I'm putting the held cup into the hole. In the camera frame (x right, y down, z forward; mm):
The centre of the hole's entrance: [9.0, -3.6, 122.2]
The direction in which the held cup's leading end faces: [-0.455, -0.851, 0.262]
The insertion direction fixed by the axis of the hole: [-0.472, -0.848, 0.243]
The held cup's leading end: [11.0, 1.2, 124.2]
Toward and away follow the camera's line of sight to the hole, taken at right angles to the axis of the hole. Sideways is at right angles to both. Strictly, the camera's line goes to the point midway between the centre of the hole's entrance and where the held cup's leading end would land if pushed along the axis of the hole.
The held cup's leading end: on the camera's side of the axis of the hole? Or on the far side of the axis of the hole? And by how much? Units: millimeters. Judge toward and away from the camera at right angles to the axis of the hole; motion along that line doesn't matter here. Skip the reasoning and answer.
3.2 mm to the far side

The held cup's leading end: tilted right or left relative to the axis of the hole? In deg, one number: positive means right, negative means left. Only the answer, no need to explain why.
0.9

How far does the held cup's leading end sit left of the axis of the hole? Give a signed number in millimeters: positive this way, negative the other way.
0.8

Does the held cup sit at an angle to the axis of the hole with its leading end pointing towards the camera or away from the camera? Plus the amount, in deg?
1.2° away
